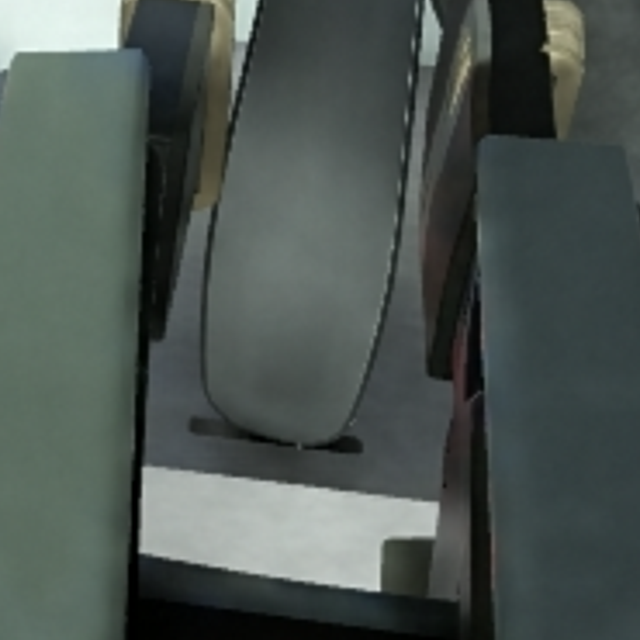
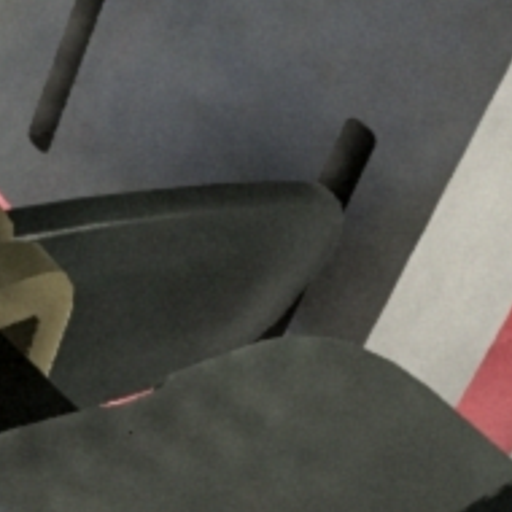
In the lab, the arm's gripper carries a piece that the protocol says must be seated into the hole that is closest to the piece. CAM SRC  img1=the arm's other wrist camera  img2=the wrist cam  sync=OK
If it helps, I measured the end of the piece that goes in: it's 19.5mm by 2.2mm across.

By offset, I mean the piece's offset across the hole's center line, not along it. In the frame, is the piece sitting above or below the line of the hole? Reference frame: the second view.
Below
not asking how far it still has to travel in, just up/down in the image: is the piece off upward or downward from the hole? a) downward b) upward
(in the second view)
a
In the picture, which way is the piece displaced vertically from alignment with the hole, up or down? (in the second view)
Down
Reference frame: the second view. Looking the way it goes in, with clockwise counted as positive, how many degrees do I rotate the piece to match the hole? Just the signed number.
-12
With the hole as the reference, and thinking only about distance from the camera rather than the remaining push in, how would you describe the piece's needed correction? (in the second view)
Further from the camera
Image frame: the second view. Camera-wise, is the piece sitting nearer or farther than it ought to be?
nearer
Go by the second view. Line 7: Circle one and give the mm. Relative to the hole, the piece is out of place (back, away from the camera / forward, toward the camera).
Forward, toward the camera, 1 mm
